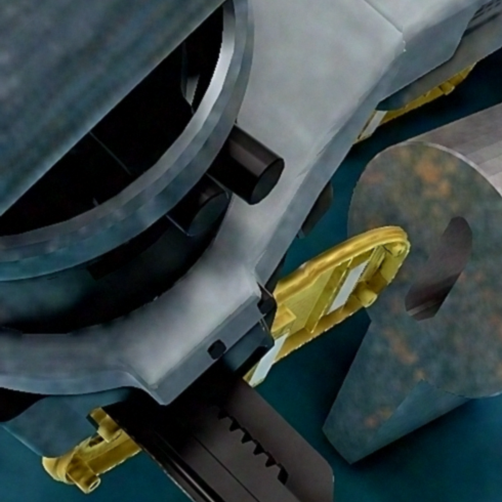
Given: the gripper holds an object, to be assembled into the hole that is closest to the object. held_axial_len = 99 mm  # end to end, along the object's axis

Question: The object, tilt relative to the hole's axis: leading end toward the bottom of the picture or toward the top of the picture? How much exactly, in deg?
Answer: up, 5°

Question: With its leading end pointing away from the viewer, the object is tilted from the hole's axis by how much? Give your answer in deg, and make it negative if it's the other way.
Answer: 3

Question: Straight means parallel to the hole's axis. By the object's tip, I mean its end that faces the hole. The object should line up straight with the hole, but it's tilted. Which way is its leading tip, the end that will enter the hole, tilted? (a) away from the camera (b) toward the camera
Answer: a

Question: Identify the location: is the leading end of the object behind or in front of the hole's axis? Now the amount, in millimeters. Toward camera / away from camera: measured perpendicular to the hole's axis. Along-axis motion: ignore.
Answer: in front, 5.9 mm

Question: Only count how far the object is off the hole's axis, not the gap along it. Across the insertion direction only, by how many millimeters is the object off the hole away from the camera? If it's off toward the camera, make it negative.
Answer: -5.9 mm
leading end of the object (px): [395, 255]
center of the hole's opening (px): [440, 273]
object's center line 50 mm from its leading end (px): [239, 351]
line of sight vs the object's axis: 47°
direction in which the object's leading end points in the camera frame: [0.63, -0.42, 0.66]

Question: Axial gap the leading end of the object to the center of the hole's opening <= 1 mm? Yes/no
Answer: no
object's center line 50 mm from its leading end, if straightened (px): [222, 332]
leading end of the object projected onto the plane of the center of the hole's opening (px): [441, 234]
